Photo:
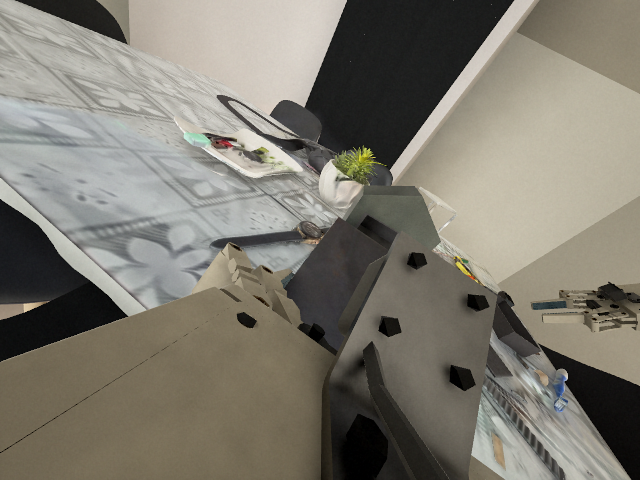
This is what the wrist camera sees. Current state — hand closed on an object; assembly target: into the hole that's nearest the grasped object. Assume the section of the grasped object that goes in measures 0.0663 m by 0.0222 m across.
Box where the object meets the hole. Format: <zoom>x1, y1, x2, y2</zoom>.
<zoom>270, 130, 470, 330</zoom>
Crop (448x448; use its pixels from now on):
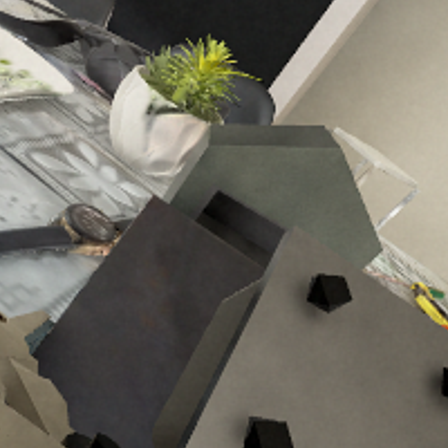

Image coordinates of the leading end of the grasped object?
(200, 246)

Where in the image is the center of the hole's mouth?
(259, 242)

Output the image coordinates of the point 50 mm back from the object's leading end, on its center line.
(163, 315)

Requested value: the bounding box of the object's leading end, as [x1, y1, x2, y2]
[135, 192, 271, 297]

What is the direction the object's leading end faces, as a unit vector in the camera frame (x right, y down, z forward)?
[0.44, -0.56, 0.70]

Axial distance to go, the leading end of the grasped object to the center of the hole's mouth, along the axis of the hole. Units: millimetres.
27.4 mm

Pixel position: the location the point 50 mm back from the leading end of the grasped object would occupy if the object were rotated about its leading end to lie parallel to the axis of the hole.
(194, 308)

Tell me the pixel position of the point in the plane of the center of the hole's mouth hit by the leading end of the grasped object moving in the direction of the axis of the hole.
(202, 221)

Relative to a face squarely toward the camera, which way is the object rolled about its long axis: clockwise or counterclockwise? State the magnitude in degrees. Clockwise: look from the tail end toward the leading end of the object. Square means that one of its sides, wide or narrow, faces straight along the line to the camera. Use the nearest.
Clockwise, 9.2°

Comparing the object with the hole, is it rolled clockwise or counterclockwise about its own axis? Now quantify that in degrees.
Counterclockwise, 1.0°

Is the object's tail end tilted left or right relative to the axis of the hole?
Left

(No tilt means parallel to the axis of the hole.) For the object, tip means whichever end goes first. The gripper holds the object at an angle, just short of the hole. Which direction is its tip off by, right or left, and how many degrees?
Right, 14.8 degrees

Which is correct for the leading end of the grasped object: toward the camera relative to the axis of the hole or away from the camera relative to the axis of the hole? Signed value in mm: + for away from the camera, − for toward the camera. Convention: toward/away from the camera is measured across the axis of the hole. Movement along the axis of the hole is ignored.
-13.9

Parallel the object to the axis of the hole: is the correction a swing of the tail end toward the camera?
Yes

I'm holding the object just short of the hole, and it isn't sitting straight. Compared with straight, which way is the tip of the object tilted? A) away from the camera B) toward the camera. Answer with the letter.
B

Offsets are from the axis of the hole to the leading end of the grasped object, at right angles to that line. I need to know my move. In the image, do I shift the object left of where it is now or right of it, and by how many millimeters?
Right of it, 29.1 mm

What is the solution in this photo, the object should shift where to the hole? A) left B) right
B
